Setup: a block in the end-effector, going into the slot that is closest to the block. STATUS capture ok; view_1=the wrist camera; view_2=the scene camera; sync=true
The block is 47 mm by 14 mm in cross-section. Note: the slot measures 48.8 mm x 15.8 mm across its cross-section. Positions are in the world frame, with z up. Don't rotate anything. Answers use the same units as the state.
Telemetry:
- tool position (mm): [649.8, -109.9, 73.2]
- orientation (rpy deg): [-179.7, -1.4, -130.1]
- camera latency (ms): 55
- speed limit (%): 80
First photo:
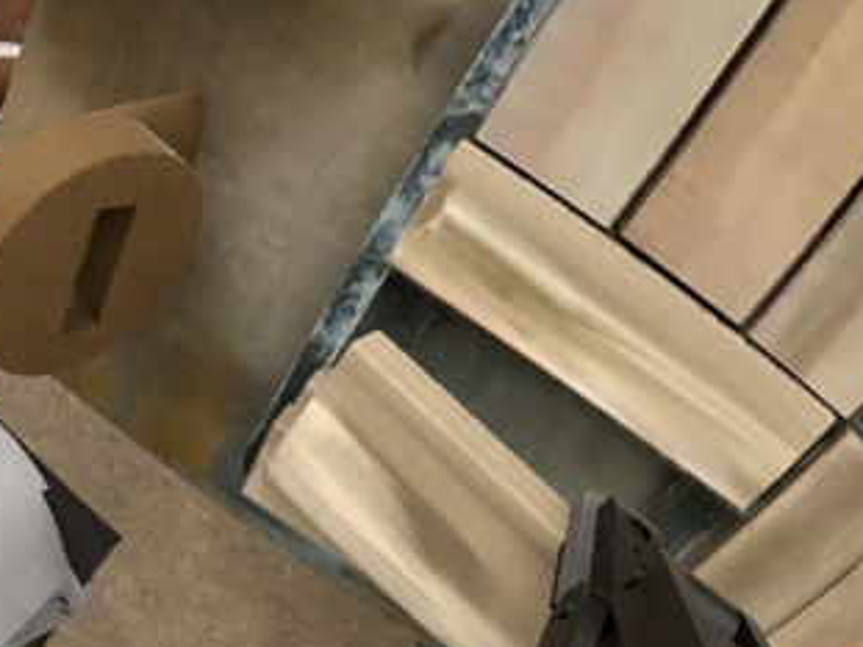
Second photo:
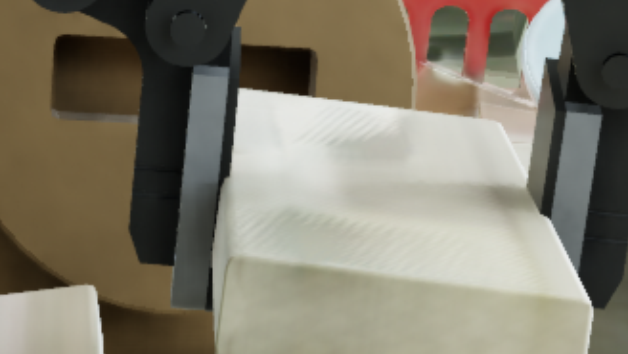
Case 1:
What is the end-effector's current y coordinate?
-109.9 mm

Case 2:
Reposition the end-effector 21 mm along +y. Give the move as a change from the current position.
[0.0, 21.0, 0.0]
